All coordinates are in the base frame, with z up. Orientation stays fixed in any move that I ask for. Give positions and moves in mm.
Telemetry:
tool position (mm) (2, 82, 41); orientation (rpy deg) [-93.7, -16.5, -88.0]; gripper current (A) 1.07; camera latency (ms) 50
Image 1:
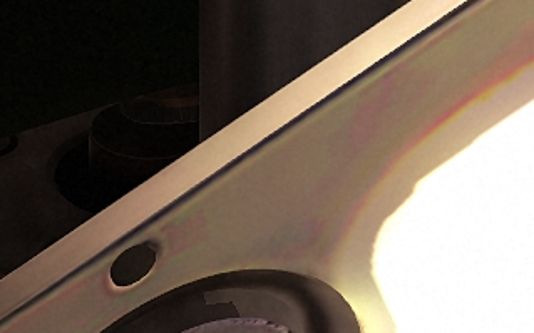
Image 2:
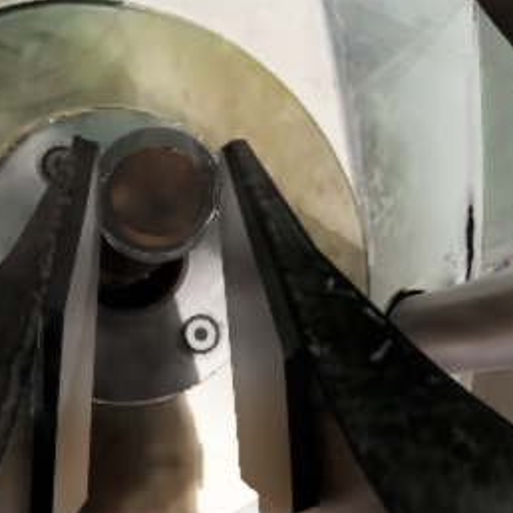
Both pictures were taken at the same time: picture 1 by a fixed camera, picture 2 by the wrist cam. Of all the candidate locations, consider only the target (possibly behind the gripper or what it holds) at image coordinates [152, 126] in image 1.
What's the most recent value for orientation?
[-93.7, -16.5, -88.0]
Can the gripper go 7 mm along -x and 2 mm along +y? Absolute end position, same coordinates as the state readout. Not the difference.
(-5, 84, 41)
